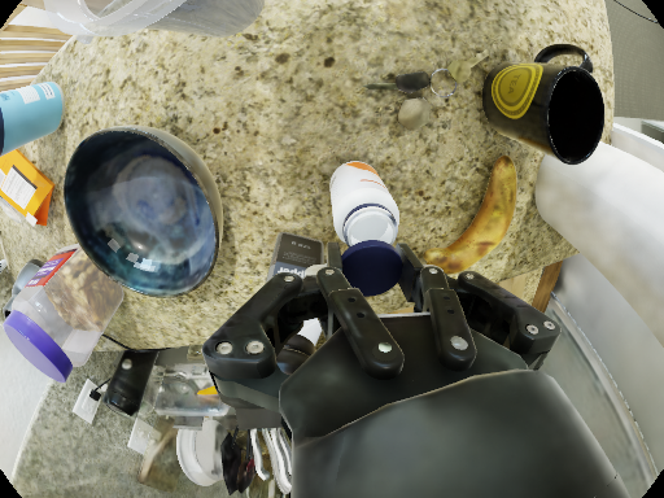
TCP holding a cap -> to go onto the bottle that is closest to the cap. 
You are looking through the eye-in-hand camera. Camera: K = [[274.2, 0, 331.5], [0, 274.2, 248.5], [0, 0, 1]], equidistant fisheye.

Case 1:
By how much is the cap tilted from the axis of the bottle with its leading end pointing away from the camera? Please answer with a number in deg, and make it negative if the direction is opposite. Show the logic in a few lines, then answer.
If it were straight, the cap would be seen about 39° from end-on
It's seen about 40° from end-on
Its tail end leans 40 - 39 = 1° further from the camera, so its leading end points nearer to the camera
Final answer: -1
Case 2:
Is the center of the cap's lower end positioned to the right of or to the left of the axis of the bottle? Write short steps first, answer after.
Leading end at [369, 266], bottle at [372, 236]
Gap along the axis ≈ 28.4 mm
Pushed straight on, it lands at [362, 241]
Its miss has a component of 10.3 px to the left
Scale that way ≈ 1.47 px/mm
Offset = 10.3 / 1.47 = 7.0 mm
Final answer: Left
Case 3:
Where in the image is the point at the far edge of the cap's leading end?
[376, 288]
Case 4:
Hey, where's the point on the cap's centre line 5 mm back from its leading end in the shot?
[370, 272]
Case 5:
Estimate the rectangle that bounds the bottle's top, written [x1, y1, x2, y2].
[347, 214, 395, 256]
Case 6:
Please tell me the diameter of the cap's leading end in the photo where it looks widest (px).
64
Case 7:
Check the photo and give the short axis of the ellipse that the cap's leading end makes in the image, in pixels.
50
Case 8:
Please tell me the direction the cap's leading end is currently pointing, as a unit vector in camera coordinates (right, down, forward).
[-0.04, -0.57, 0.82]
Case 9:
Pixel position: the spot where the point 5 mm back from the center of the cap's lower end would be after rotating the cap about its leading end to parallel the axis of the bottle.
[370, 271]
